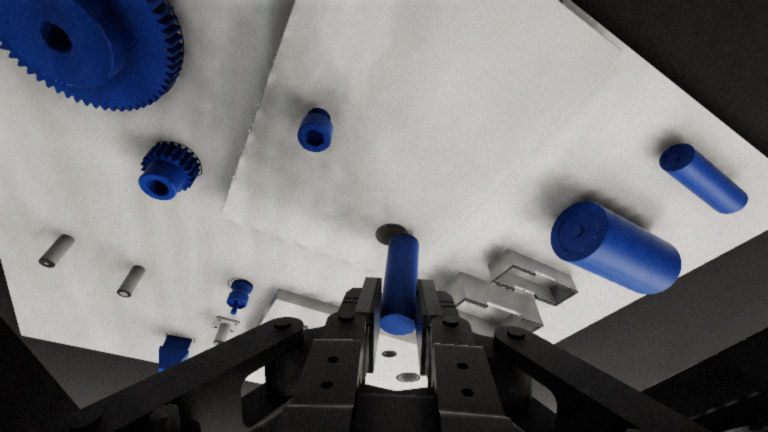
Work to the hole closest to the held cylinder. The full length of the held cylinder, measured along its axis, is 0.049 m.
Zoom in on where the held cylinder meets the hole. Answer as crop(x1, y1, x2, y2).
crop(310, 170, 490, 350)
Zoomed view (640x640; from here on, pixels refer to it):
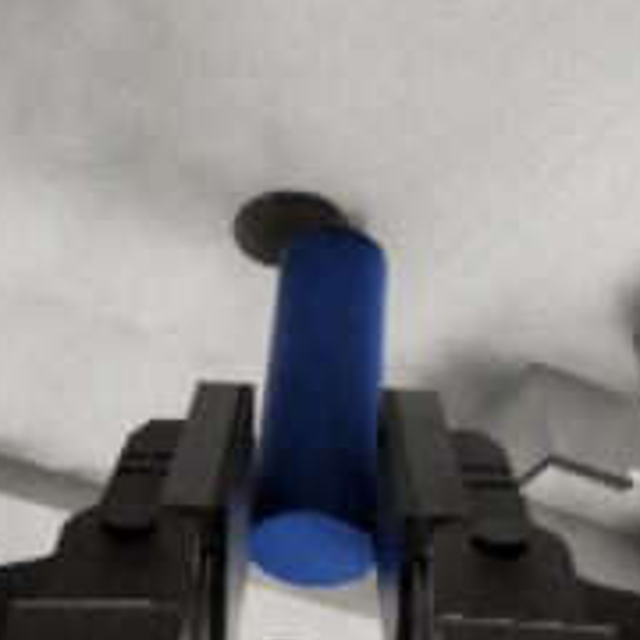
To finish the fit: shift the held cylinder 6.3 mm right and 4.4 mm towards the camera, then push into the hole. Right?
No. That move goes the wrong way. Swing the held cylinder's back end 5° right and 4° away from the camera, pivoting on its leading end. Shift the held cylinder 6.3 mm left and 4.4 mm towards the camera. Then push it straight in.
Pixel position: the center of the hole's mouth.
x=290, y=231
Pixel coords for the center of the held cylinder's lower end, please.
x=333, y=262
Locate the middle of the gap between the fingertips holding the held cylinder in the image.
x=313, y=486
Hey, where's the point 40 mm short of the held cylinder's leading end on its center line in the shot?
x=315, y=488
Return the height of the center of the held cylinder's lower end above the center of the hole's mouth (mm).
2.5 mm
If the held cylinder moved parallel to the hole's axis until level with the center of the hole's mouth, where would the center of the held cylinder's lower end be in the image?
x=333, y=250
